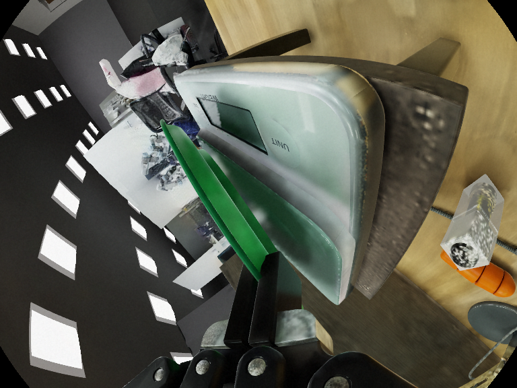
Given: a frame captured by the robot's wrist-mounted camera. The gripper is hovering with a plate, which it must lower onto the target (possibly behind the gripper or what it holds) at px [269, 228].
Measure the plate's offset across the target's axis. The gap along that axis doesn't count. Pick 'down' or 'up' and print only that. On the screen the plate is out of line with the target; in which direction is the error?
up
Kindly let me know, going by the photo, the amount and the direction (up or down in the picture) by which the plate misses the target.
Up, 20.4 mm
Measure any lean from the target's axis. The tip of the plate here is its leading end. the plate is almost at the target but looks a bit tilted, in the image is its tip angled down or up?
its tip is angled down.
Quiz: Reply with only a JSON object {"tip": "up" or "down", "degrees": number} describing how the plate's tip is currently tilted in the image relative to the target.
{"tip": "down", "degrees": 5}
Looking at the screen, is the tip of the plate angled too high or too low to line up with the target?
Too low
